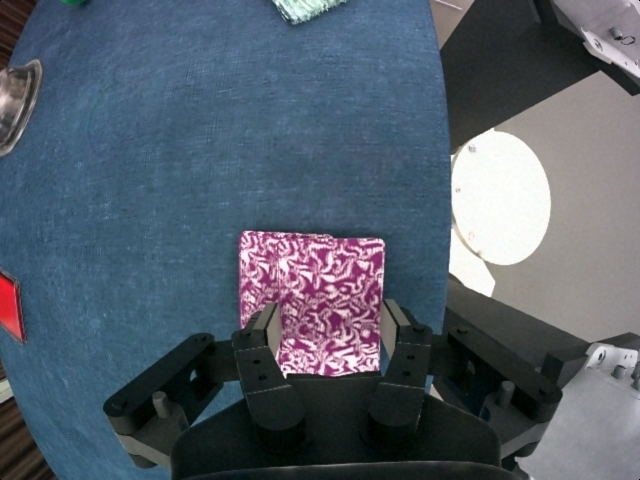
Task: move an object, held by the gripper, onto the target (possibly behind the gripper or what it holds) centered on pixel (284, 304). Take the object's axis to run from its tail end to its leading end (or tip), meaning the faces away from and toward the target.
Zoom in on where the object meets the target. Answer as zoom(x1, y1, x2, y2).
zoom(150, 120, 510, 480)
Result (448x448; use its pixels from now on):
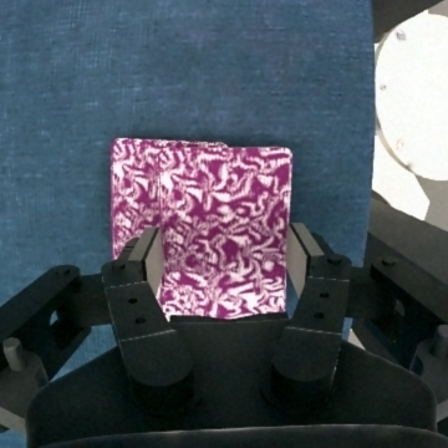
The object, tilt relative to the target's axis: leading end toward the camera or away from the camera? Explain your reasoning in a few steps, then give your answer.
If it were straight, the object would be seen about 19° from end-on
It's seen about 24° from end-on
Its tail end leans 24 - 19 = 5° away from the camera, so its leading end points toward the camera
=> Toward
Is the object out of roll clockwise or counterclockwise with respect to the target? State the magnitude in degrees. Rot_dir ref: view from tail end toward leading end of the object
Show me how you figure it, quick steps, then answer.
Across its leading end, its midline runs from (158, 244) to (290, 241)
Matched to the target, that would run from (158, 239) to (289, 245)
So it's rolled about 4° counterclockwise
=> Counterclockwise, 4 degrees
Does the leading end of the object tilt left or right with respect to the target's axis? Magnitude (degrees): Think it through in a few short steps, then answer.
Leading end at (224, 243)
10 mm back along its center line: (225, 253)
If it were straight, that would be at (225, 251)
The difference has a component of 0.4 px right
At about 2.3 px/mm, that's 0.4 / 2.3 = 0.2 mm
Its tail end leans asin(0.2 / 10) = 1° that way, so its leading end points left
=> Left, 1 degree
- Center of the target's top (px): (167, 229)
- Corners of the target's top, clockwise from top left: (113, 137), (232, 144), (220, 310), (112, 300)
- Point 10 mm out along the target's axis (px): (164, 235)
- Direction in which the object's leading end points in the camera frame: [0.00, -0.14, 0.99]
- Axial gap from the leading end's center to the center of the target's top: 12.9 mm
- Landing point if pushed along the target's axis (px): (223, 235)
